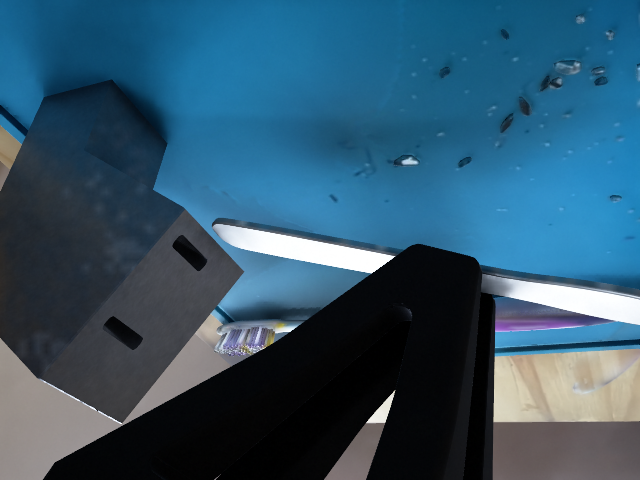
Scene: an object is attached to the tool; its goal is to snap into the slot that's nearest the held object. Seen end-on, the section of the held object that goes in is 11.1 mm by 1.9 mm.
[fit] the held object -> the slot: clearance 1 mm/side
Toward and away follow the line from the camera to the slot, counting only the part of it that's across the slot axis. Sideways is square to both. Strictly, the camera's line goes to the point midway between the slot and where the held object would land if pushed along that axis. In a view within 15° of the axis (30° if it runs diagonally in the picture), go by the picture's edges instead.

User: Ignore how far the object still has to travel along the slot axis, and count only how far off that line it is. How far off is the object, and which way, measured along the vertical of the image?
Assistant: 8.2 mm toward the top

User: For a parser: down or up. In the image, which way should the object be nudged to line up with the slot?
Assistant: down

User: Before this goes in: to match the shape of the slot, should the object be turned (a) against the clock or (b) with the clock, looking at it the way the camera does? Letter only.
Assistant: a

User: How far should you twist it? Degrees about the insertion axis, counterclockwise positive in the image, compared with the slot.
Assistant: +4

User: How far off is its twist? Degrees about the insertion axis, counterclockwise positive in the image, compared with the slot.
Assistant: -4

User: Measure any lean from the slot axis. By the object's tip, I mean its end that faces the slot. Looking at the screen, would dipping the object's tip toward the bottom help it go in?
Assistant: No

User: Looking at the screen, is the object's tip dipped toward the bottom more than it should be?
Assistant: Yes
